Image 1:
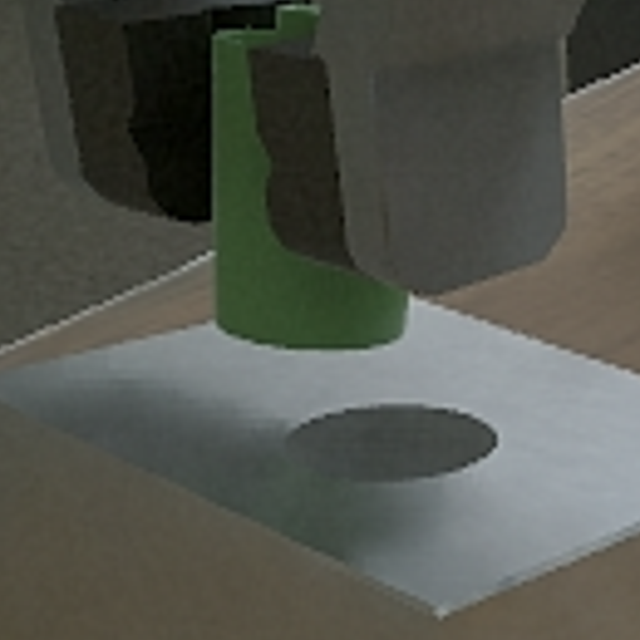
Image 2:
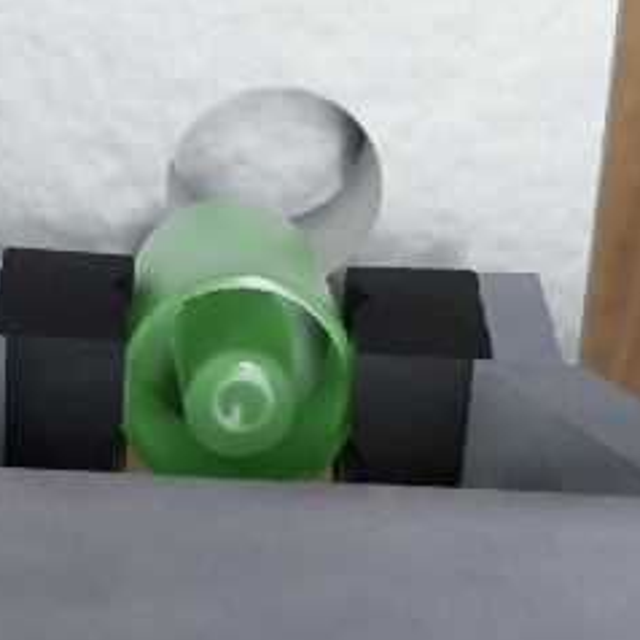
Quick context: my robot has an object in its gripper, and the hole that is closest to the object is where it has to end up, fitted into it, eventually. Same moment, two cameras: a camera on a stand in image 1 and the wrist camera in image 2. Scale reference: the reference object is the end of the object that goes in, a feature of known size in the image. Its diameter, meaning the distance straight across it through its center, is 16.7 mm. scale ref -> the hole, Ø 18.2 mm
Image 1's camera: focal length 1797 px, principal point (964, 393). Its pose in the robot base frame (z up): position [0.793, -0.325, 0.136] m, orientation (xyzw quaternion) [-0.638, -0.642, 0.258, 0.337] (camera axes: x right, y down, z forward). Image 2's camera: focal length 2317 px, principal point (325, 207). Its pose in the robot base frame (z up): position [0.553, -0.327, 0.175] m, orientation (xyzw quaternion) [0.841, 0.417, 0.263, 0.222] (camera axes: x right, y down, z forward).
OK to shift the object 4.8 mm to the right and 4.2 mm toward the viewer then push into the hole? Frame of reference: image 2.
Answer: Not yet. Tilt the object's tail end 6 degrees away from the viewer, pivoting on its leading end. Then make that move, and push it straight in.
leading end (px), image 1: (311, 327)
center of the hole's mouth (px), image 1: (392, 441)
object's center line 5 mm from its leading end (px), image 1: (314, 271)
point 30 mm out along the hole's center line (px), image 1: (383, 106)
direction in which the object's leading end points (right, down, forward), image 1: [-0.14, 0.95, 0.26]
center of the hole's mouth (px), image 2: (274, 189)
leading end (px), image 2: (226, 290)
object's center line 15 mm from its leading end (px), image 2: (233, 350)
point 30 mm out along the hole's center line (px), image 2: (293, 336)
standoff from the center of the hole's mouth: 10.6 mm
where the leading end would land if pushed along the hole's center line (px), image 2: (222, 241)
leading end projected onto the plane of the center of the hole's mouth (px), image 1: (316, 442)
